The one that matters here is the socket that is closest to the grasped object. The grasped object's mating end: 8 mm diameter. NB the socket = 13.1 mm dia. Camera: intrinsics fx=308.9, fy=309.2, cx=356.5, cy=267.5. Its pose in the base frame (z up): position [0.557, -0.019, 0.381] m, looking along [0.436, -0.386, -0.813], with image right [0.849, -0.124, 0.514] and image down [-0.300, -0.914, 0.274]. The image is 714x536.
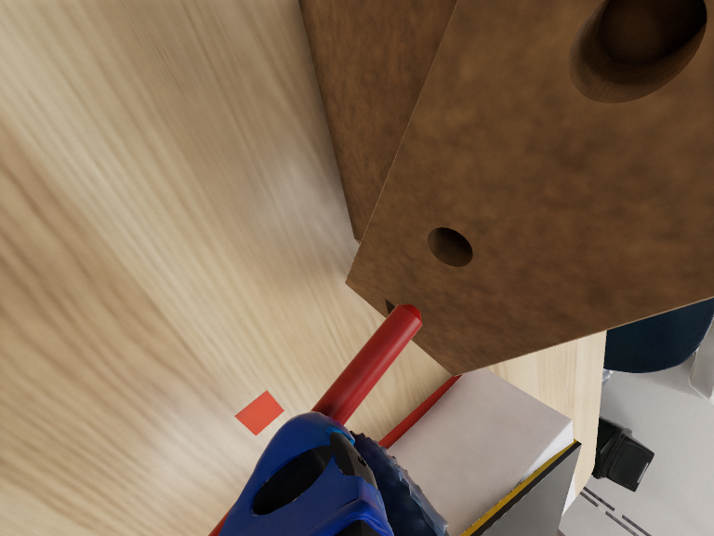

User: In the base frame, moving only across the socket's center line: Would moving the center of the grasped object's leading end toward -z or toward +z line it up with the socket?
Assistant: +z
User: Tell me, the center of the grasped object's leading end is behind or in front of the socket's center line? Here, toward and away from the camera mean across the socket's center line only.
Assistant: Behind
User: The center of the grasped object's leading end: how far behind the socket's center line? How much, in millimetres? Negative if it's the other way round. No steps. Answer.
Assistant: 6.0
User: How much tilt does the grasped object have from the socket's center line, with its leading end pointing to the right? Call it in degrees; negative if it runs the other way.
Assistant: 0.6
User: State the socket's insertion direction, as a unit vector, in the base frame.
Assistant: [0.92, 0.32, -0.23]
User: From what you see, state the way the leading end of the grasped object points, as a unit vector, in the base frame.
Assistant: [0.86, 0.51, -0.04]
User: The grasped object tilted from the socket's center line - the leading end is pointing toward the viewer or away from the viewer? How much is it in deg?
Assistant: 16.0° toward
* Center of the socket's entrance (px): (449, 247)
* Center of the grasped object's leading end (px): (414, 308)
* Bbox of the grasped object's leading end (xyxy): [404, 300, 425, 317]
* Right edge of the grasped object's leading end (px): (424, 317)
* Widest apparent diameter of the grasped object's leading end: 26 px
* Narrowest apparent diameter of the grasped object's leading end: 6 px
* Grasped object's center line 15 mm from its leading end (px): (377, 355)
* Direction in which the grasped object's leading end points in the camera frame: [0.65, -0.73, 0.21]
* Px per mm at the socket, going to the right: 3.8
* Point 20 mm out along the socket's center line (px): (408, 298)
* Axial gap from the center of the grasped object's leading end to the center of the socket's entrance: 17.9 mm
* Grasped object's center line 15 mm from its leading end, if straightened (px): (380, 353)
